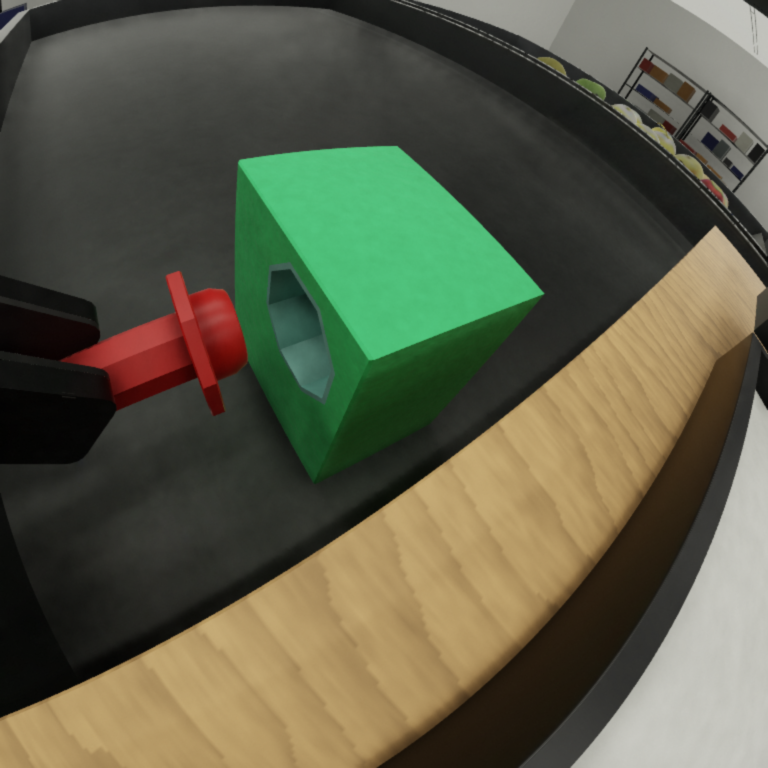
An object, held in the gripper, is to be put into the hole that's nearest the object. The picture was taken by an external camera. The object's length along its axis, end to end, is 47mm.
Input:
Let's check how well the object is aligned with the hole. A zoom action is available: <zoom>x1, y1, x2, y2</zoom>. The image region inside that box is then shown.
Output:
<zoom>40, 90, 370, 420</zoom>
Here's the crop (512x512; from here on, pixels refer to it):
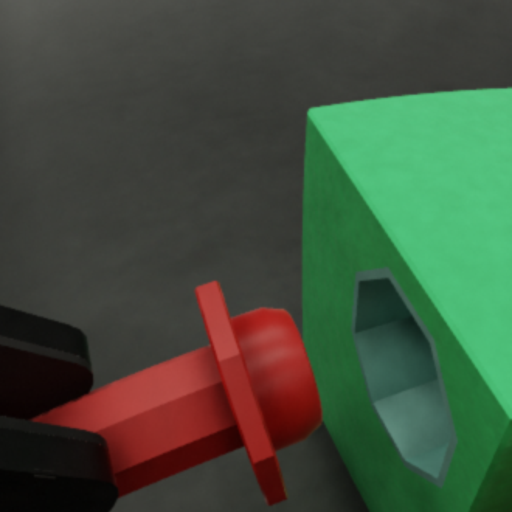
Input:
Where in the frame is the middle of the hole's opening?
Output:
x=396, y=377
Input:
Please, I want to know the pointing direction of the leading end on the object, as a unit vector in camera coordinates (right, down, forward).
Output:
[0.84, -0.36, 0.42]
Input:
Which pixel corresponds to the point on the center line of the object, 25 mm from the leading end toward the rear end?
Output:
x=124, y=435
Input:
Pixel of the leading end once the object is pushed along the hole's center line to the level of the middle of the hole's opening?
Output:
x=399, y=335
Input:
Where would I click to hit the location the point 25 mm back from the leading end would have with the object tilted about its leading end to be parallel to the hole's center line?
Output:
x=122, y=434
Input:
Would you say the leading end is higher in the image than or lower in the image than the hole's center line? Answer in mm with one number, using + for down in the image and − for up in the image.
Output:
-6
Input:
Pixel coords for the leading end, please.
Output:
x=302, y=366
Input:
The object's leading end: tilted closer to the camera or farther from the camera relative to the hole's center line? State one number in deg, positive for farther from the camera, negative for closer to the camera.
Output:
-4.0
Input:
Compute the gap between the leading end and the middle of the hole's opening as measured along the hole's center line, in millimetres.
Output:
14 mm
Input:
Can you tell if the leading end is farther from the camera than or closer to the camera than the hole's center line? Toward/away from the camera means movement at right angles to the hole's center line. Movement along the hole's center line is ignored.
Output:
closer
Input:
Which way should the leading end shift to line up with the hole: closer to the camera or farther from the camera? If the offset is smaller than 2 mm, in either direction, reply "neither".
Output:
farther
